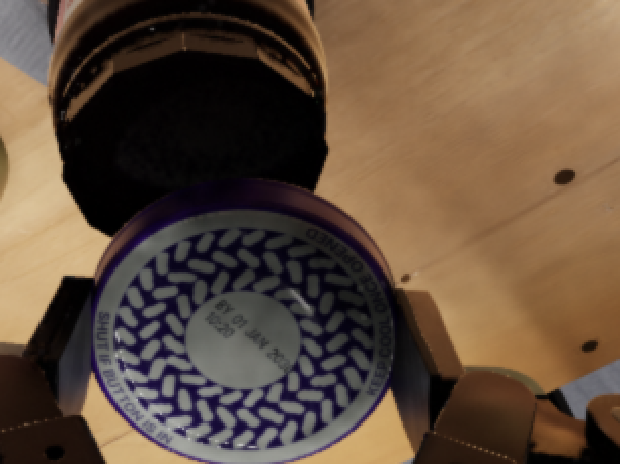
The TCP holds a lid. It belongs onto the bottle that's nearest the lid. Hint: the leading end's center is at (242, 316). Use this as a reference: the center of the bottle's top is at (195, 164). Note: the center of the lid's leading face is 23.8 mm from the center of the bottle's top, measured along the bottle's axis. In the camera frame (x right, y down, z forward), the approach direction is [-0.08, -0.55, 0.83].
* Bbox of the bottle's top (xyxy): [63, 51, 327, 258]
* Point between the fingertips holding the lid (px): (242, 311)
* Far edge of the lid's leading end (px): (254, 440)
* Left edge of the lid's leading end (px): (91, 329)
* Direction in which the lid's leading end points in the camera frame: [0.04, -0.33, 0.94]
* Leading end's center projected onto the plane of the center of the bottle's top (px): (231, 239)
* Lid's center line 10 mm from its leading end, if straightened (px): (248, 354)
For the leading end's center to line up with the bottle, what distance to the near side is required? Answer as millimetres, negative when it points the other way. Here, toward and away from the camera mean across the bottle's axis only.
+24.5
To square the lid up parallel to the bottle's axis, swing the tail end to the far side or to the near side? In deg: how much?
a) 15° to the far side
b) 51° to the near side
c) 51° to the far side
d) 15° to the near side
a
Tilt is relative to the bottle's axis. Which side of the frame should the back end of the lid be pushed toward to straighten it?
Right
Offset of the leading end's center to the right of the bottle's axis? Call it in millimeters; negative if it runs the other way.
+5.9
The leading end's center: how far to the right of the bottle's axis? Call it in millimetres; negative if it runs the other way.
+5.9
